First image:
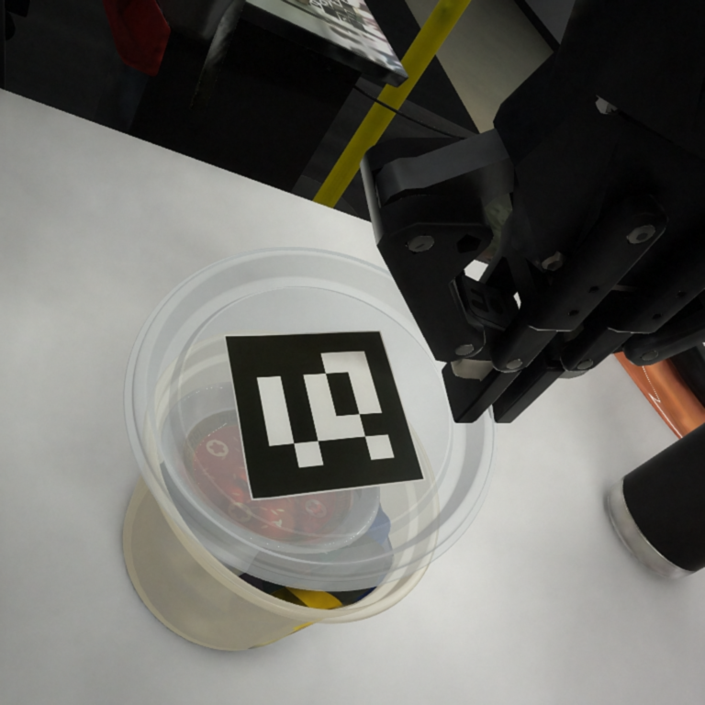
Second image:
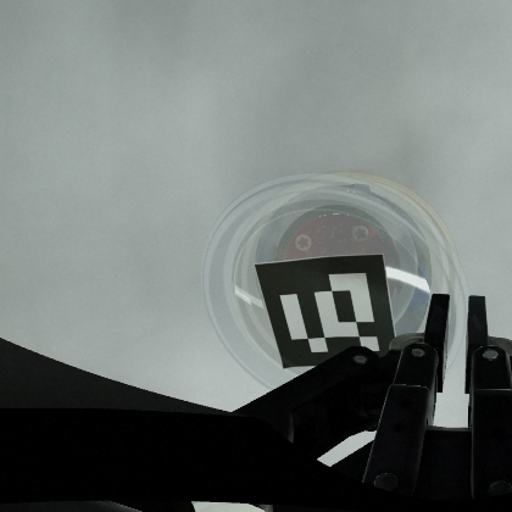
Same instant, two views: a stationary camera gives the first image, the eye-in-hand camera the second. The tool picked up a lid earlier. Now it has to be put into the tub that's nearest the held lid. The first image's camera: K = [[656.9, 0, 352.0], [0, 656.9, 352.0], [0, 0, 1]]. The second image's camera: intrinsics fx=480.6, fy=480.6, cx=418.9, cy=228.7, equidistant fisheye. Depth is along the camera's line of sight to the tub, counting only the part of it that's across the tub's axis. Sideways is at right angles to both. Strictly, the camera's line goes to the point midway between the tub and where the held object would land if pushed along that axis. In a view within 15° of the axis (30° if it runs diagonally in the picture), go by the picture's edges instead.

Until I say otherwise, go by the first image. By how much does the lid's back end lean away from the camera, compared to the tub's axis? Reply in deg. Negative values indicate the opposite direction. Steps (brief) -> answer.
Leading end at (318, 403)
10 mm back along its center line: (326, 389)
If it were straight, that would be at (334, 386)
The difference has a component of 6.2 px closer to the camera
At about 2.07 px/mm, that's 6.2 / 2.07 = 3.0 mm
Its back end leans asin(3.0 / 10) = 17° that way, so its leading end points farther from the camera
So: -17
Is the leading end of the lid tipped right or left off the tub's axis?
Right
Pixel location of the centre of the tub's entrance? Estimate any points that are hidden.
(308, 454)
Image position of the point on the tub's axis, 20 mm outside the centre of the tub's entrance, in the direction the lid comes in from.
(336, 423)
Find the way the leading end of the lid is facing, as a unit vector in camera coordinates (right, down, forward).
[-0.28, 0.52, 0.81]
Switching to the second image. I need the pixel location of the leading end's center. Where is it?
(331, 302)
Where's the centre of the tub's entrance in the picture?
(347, 289)
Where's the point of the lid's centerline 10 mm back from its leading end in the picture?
(325, 315)
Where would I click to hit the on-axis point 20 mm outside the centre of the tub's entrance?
(350, 306)
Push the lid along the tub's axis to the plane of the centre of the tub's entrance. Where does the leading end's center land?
(330, 283)
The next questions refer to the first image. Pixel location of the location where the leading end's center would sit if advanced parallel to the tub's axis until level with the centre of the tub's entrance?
(286, 441)
